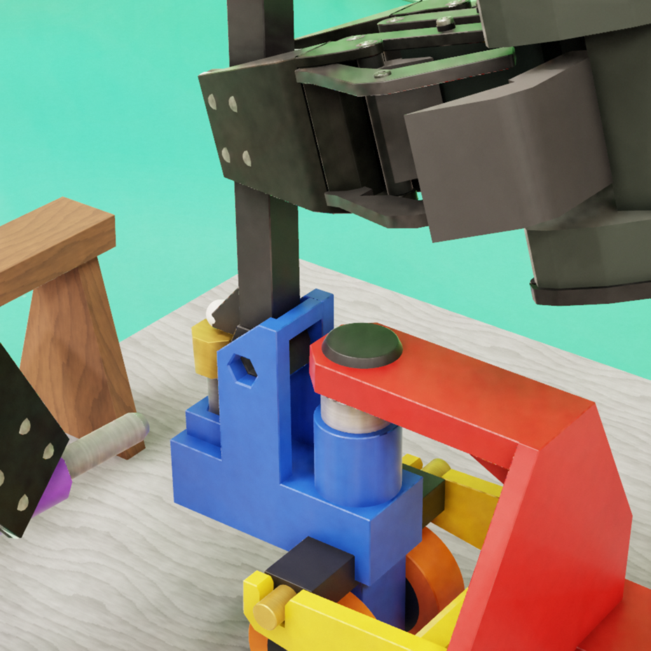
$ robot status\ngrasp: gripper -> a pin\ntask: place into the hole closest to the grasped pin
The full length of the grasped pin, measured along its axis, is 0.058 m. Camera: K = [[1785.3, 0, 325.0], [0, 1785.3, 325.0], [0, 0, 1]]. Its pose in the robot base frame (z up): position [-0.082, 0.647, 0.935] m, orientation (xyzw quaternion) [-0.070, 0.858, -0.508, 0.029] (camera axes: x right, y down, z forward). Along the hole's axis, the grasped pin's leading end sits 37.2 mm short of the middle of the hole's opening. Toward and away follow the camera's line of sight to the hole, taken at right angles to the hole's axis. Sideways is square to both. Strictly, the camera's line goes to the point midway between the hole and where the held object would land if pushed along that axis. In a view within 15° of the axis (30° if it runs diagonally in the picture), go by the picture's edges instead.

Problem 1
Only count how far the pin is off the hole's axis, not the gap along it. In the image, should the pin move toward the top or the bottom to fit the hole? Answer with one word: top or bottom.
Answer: bottom
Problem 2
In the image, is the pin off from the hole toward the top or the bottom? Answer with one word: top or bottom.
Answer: top
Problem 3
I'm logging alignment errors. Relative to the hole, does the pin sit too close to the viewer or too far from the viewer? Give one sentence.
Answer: It sits too far from the viewer.
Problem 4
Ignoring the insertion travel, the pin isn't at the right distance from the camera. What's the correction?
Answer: Bring it closer to the camera.
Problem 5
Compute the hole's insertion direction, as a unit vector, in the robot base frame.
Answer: [-0.46, -0.89, 0.03]
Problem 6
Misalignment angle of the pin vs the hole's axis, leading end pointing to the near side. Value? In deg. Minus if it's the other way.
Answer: 2.1
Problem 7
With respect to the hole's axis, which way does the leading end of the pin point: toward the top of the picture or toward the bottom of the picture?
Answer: down
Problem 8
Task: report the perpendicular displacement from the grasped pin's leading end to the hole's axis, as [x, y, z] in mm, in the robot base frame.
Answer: [-3.0, 1.5, -1.3]
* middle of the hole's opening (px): (242, 371)
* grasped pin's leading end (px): (141, 423)
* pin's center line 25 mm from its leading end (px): (68, 463)
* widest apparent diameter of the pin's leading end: 28 px
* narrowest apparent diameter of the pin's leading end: 16 px
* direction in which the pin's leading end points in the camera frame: [0.65, -0.35, 0.67]
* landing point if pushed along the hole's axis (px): (232, 363)
